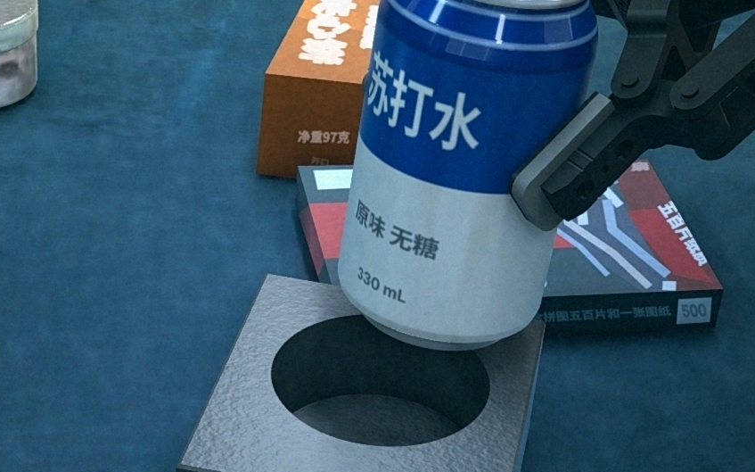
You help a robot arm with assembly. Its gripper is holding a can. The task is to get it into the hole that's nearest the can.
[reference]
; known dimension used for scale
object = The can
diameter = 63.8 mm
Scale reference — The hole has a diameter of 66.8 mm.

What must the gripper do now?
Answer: Tilt the can's upper end 4° to the left and 4° toward the viewer, pivoting on its leading end. Shift the can 14 mm to the left and 24 mm toward the viewer. Then slide it straight in.

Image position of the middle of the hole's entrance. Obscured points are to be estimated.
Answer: [380, 377]

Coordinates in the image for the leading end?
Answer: [434, 309]

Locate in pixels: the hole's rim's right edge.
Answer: [490, 388]

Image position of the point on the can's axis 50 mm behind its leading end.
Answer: [461, 167]

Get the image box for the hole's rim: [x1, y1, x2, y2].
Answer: [270, 314, 489, 446]

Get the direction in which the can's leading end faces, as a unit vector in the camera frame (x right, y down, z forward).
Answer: [-0.16, 0.86, 0.49]

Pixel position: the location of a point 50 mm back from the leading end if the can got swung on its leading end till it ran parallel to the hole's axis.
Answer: [450, 171]

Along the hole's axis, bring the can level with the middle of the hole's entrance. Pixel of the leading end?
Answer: [431, 337]
